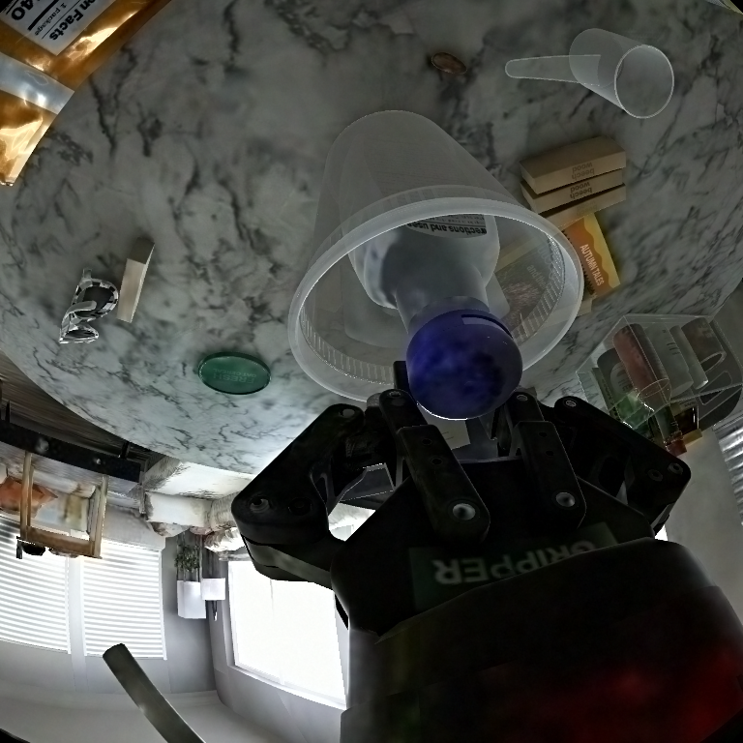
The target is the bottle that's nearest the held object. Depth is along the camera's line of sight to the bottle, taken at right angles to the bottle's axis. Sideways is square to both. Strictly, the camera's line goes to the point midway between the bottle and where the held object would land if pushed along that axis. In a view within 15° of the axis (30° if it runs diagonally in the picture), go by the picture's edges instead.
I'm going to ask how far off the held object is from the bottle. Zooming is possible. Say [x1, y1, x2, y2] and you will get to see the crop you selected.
[360, 270, 550, 460]
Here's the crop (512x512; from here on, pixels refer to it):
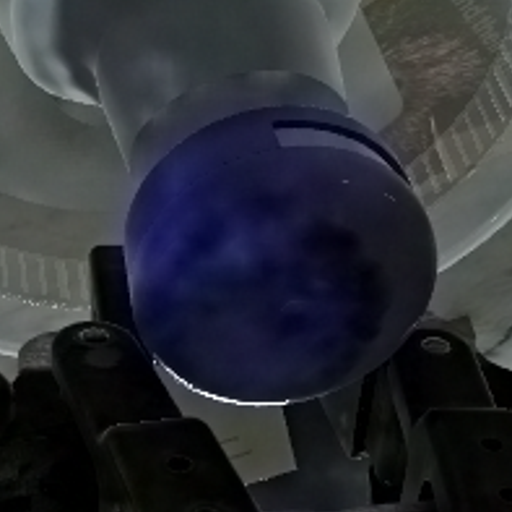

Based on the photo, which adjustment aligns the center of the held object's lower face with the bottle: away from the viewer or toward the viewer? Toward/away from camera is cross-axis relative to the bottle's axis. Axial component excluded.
toward

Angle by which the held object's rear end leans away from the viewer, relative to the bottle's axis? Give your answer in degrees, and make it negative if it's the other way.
-19

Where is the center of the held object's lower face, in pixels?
(269, 232)

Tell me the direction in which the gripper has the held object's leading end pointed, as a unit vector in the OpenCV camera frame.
[-0.01, -0.65, 0.76]

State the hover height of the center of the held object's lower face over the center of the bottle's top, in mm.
8.0

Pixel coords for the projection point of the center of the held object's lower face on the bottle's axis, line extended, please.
(255, 198)

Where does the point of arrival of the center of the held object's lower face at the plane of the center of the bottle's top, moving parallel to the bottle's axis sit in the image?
(256, 184)

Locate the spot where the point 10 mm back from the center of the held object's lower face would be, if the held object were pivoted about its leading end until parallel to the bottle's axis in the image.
(287, 296)
